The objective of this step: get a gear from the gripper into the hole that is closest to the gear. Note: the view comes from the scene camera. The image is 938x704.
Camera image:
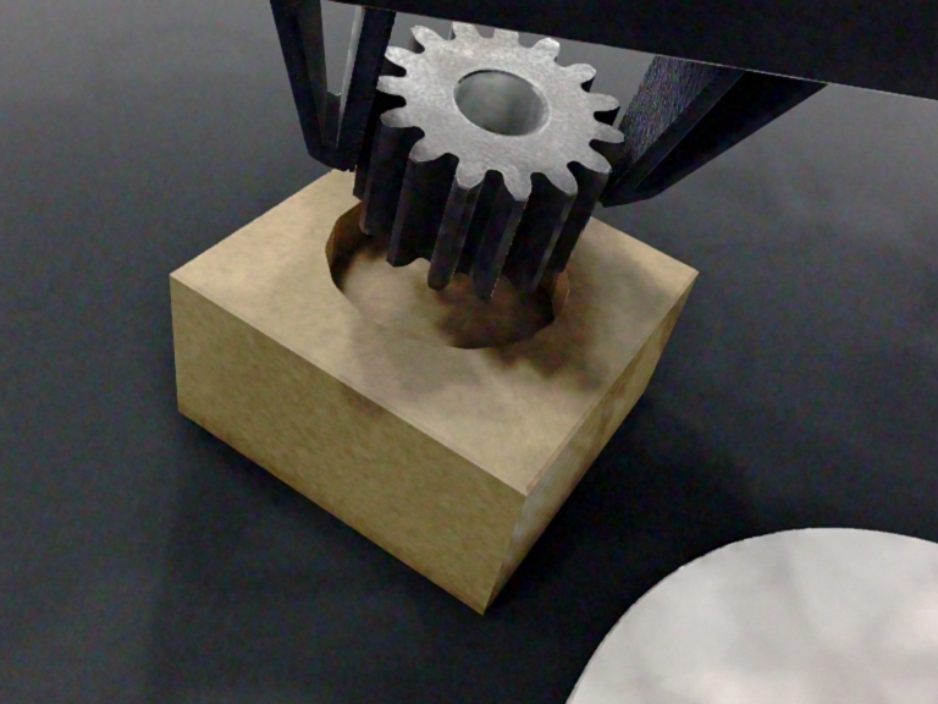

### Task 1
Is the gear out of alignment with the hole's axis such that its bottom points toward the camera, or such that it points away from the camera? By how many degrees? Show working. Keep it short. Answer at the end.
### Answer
If it were straight, the gear would be seen about 54° from end-on
It's seen about 45° from end-on
Its rear end leans 54 - 45 = 9° toward the camera, so its bottom points away from the camera
Answer: Away, 9 degrees

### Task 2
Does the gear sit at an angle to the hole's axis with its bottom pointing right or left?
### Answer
Left

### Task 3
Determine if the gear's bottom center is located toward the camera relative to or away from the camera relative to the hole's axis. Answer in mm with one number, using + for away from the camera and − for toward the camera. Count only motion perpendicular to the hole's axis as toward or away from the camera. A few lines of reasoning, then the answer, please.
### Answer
Bottom at (468, 207), hole at (449, 260)
Gap along the axis ≈ 6.2 mm
Pushed straight in, it lands at (462, 234)
Its miss has a component of 28.9 px away from the camera
Scale that way ≈ 3.37 px/mm
Offset = 28.9 / 3.37 = 8.6 mm
Answer: 8.6

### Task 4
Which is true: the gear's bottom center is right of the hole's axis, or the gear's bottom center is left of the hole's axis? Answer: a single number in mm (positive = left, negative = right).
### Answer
-1.3
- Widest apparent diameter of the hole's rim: 247 px
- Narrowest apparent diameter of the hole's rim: 156 px
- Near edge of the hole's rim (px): (431, 345)
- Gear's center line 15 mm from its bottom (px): (486, 147)
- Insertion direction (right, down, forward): [-0.17, 0.70, 0.70]
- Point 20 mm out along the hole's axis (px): (468, 168)
